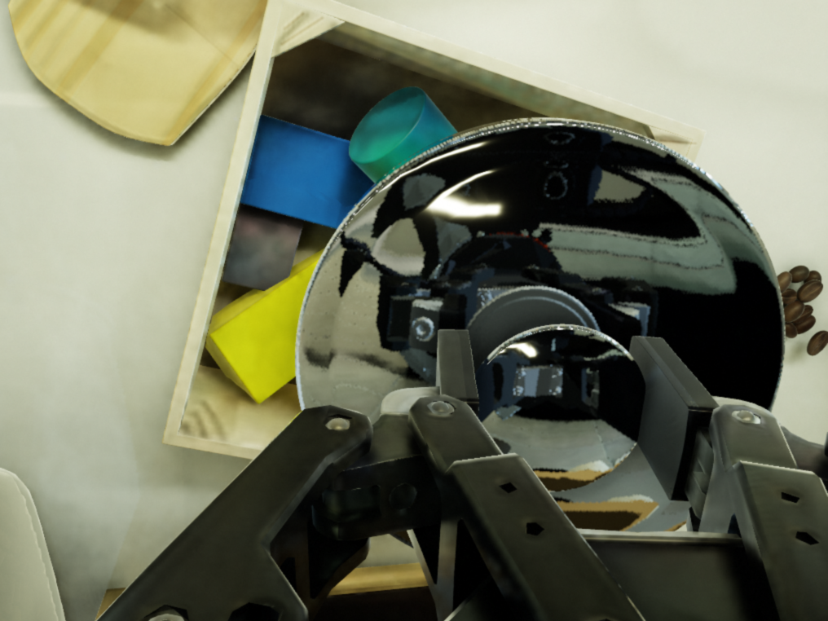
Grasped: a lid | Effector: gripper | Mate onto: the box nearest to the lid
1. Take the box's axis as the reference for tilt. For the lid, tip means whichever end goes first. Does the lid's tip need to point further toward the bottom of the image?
Yes
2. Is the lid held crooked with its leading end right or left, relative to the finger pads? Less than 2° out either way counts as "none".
none
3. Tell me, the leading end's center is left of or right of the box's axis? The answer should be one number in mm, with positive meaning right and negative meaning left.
23.1
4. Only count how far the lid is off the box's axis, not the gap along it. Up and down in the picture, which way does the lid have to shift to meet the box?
Up
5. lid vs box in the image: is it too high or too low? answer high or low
low
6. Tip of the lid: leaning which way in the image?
Right
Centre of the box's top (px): (437, 285)
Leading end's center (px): (528, 350)
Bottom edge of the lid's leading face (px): (518, 542)
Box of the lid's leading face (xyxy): [304, 117, 756, 541]
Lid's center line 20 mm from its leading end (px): (541, 378)
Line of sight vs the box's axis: 19°
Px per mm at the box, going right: 3.3
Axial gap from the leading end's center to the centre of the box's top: 16.6 mm
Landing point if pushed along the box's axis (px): (510, 333)
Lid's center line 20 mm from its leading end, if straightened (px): (555, 376)
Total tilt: 11°
